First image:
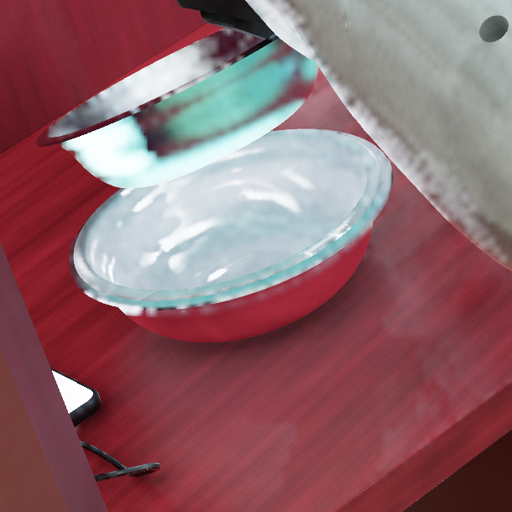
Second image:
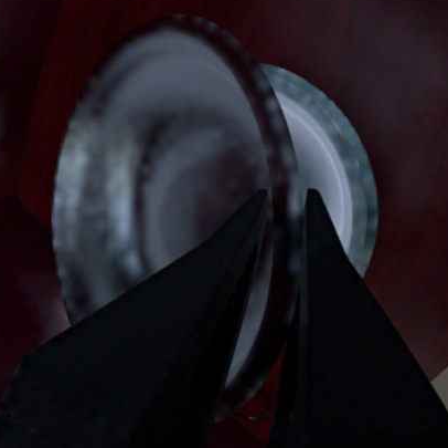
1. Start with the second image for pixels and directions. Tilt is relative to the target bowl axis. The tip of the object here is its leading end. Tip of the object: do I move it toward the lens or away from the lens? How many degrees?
Away from the lens, 10°
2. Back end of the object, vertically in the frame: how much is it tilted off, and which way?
15°, up
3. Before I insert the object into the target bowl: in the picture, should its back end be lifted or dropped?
Dropped
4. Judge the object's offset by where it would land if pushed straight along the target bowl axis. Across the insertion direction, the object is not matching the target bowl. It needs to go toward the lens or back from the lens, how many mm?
Back from the lens, 8 mm.
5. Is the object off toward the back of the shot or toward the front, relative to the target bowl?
Toward the front
